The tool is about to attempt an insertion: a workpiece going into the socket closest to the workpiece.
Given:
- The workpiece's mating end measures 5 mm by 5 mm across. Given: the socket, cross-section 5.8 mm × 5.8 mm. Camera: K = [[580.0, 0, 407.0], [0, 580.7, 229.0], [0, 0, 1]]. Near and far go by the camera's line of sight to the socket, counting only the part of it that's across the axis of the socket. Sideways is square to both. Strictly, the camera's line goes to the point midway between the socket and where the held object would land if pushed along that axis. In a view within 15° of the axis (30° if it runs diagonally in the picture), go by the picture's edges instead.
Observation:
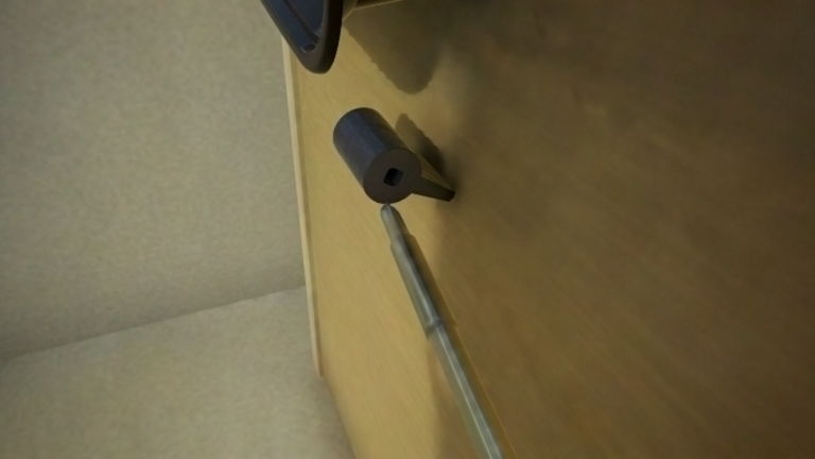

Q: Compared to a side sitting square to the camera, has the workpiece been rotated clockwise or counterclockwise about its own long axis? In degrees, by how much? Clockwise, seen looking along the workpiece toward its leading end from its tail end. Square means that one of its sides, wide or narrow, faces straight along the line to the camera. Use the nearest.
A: Counterclockwise, 25°
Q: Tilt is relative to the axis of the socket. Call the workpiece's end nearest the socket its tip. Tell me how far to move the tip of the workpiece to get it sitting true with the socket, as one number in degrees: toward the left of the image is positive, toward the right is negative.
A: 6°
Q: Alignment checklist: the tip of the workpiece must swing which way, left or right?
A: left
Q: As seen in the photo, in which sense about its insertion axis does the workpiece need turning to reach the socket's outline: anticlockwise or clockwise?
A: anticlockwise
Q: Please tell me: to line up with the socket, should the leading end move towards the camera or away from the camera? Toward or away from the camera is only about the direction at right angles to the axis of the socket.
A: Towards
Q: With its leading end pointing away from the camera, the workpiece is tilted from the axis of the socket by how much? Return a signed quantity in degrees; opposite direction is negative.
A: 6
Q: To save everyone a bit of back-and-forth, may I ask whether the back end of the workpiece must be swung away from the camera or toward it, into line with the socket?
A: Away
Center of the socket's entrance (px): (393, 177)
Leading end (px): (385, 204)
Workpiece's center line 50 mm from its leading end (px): (433, 311)
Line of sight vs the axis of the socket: 38°
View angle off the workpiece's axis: 34°
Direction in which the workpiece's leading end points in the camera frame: [-0.26, -0.54, 0.80]
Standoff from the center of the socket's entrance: 6.7 mm
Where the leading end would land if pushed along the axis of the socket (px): (377, 193)
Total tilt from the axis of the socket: 9°
